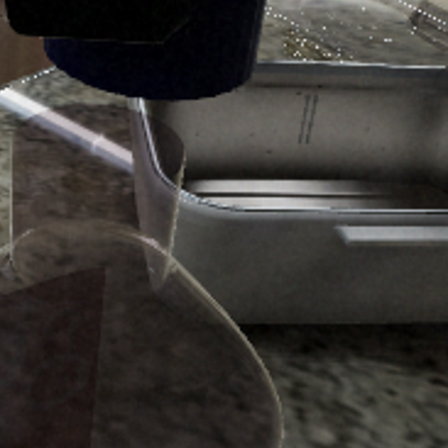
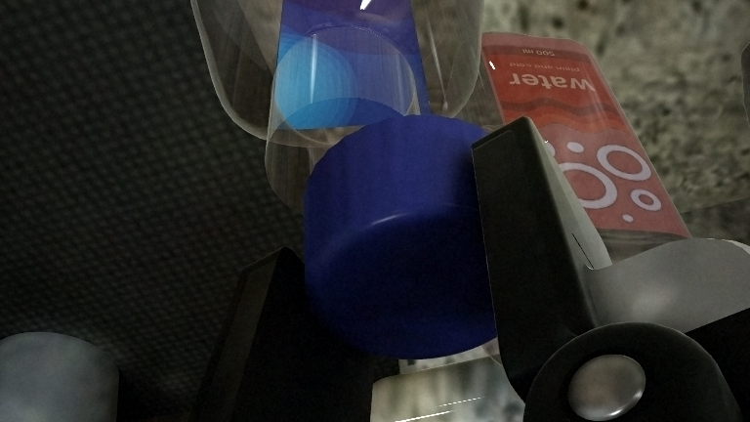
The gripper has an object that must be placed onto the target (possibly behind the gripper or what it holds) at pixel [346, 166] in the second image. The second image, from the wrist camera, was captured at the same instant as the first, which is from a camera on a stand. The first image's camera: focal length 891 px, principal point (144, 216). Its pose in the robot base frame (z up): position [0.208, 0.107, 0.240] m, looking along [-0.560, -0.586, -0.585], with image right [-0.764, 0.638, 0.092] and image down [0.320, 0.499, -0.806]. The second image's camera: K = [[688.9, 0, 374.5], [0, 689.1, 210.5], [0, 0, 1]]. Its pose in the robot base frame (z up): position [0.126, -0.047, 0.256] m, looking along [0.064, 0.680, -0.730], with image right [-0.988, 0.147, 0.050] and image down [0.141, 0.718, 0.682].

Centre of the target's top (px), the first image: (99, 146)
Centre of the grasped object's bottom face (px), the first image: (149, 49)
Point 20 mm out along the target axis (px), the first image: (108, 19)
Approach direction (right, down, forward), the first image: [-0.09, 0.81, 0.59]
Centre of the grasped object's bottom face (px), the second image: (412, 204)
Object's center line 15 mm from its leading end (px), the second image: (424, 284)
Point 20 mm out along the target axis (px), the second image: (349, 259)
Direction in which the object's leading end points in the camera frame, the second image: [-0.06, -0.69, 0.72]
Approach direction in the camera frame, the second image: [-0.05, -0.68, 0.73]
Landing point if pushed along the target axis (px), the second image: (405, 149)
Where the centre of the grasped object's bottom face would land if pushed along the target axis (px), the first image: (141, 124)
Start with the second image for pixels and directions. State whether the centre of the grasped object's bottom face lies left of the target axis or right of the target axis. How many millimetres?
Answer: Right, 9.3 mm
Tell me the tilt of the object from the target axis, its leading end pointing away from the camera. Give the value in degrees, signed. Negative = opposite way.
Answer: 0
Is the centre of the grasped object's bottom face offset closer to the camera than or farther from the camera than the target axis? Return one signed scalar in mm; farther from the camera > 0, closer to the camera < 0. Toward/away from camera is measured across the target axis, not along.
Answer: -2.4
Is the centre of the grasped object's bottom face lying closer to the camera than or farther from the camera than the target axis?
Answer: Closer
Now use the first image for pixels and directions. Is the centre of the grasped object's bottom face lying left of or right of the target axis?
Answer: Right
